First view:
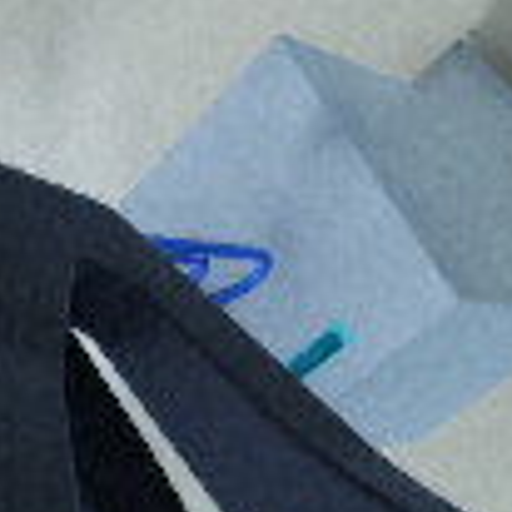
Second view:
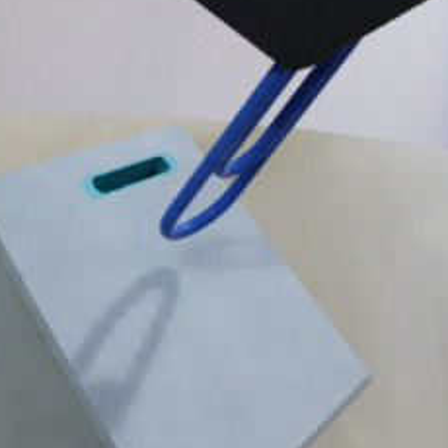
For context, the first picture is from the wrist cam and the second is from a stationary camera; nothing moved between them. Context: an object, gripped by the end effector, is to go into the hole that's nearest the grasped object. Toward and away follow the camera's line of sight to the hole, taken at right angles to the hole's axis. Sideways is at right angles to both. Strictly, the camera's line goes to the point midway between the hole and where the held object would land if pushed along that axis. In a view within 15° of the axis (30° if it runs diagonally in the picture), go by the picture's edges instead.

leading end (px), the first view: [256, 280]
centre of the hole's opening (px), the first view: [300, 366]
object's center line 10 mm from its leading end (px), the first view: [197, 277]
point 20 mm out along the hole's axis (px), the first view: [179, 369]
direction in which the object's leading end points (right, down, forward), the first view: [0.68, 0.08, 0.73]
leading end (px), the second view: [180, 234]
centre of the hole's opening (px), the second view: [133, 173]
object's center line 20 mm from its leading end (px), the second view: [278, 105]
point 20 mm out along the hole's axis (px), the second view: [217, 51]
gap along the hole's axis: 2.6 mm
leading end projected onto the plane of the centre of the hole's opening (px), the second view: [169, 249]
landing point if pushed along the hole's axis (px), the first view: [269, 281]

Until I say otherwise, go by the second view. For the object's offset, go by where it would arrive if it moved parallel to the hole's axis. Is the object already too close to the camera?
Yes

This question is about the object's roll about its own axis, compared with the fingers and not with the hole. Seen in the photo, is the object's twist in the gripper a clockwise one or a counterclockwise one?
It's a clockwise twist.
